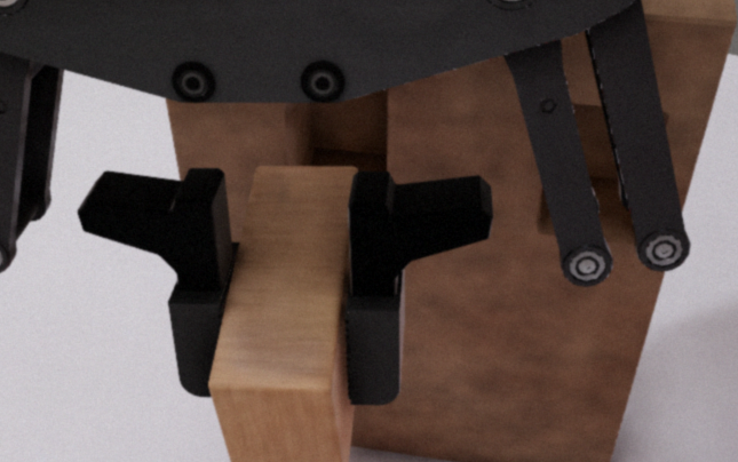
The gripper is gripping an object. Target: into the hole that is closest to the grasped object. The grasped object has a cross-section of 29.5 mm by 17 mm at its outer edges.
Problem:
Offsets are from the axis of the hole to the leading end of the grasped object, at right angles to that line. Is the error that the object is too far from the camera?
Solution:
No
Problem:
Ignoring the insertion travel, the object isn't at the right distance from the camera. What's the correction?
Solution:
Move it farther from the camera.
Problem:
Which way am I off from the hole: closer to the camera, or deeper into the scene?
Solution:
Closer to the camera.
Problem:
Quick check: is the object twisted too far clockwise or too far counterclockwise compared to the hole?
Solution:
counterclockwise
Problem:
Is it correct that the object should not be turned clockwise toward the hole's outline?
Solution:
No
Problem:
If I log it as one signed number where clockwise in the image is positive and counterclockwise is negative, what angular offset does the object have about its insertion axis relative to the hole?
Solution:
-2.9°
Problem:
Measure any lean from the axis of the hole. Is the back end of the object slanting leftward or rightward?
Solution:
It slants rightward.
